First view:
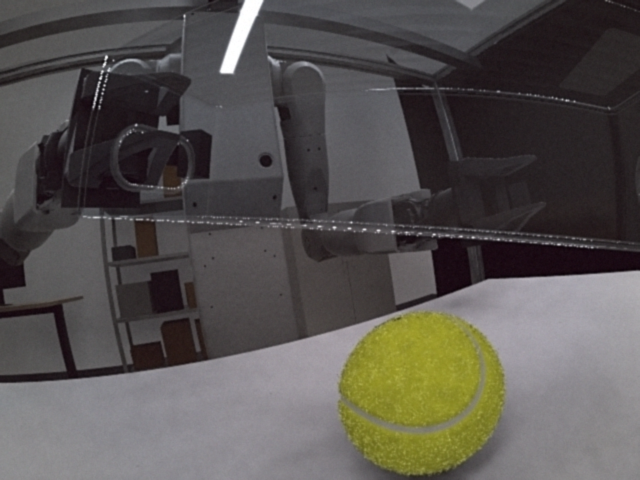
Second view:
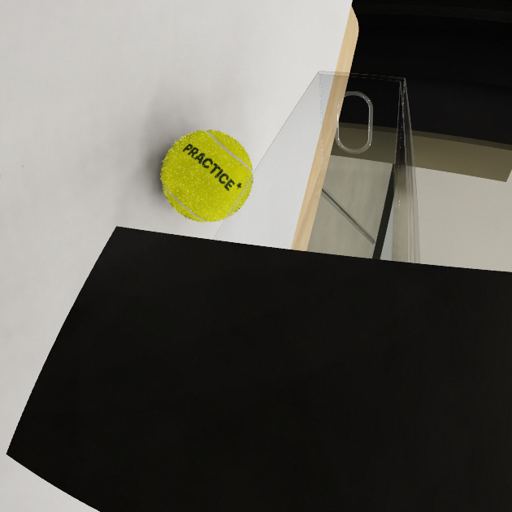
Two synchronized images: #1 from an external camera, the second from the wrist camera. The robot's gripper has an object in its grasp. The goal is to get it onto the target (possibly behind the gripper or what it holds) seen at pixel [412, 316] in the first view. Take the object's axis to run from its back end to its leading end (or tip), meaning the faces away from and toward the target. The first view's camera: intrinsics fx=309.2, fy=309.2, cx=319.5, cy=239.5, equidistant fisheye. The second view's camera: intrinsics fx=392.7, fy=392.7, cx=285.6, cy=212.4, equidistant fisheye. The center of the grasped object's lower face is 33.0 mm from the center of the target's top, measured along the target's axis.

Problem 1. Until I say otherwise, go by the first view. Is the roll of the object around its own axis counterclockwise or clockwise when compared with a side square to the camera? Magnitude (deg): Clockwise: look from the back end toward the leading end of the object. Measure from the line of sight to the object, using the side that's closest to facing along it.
4° clockwise
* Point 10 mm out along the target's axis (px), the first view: [409, 290]
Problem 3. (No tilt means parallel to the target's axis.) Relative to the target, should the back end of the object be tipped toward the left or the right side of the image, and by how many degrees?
Toward the left side, 13 degrees
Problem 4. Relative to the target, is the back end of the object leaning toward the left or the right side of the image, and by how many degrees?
Toward the right side, 13 degrees
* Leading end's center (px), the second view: [288, 194]
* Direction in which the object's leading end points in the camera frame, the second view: [-0.97, -0.09, 0.23]
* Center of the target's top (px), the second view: [244, 182]
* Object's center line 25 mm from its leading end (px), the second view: [327, 197]
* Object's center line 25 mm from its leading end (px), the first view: [402, 159]
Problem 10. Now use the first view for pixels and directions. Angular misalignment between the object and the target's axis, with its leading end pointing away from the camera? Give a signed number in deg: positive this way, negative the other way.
4
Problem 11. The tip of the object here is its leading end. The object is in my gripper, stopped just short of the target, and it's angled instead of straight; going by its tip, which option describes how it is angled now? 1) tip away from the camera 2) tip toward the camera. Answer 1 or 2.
1
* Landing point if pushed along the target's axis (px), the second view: [245, 186]
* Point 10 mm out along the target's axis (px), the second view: [256, 185]
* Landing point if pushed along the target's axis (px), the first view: [413, 319]
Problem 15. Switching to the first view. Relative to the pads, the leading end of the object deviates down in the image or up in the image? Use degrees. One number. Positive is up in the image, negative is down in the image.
-89
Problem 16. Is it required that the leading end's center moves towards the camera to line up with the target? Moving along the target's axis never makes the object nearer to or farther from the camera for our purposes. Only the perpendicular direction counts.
No
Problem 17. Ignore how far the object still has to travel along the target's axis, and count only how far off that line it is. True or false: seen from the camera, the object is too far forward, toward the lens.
True
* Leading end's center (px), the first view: [400, 228]
